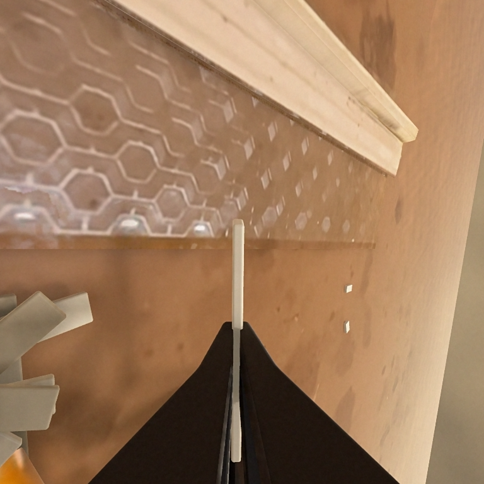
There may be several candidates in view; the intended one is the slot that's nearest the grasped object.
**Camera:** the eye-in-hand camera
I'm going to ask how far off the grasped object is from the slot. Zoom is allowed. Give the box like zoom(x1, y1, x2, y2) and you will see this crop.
zoom(150, 304, 330, 484)
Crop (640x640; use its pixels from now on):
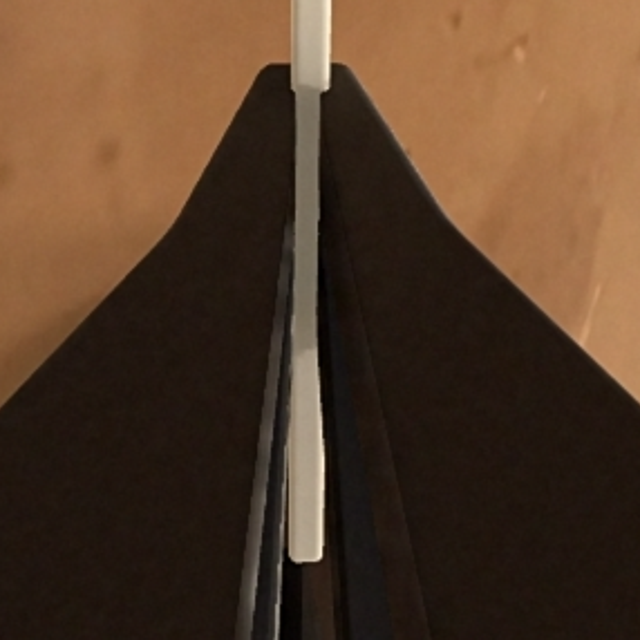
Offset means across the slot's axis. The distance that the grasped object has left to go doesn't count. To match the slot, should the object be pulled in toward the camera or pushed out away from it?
Pushed out
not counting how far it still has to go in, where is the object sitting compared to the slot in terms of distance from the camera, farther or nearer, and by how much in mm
nearer, 2.9 mm
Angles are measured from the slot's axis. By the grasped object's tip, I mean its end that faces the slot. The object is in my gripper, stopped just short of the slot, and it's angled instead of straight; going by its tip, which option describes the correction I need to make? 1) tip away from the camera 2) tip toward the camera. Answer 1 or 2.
2
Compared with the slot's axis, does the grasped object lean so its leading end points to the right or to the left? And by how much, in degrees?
0 deg
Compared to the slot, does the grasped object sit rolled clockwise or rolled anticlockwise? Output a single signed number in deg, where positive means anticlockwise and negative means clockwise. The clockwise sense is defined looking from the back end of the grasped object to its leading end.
-10
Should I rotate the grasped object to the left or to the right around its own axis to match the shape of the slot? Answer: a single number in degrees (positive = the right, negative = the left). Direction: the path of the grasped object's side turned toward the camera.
10
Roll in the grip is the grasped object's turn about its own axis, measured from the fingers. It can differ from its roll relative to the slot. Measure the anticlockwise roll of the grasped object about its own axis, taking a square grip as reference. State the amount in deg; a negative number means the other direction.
0
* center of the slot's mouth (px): (288, 602)
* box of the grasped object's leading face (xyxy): [288, 470, 322, 566]
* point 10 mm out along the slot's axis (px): (289, 523)
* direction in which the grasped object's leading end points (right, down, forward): [-0.01, 0.98, 0.22]
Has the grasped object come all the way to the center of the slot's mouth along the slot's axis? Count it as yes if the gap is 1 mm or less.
no
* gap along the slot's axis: 13.7 mm
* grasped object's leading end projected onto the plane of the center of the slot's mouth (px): (302, 626)
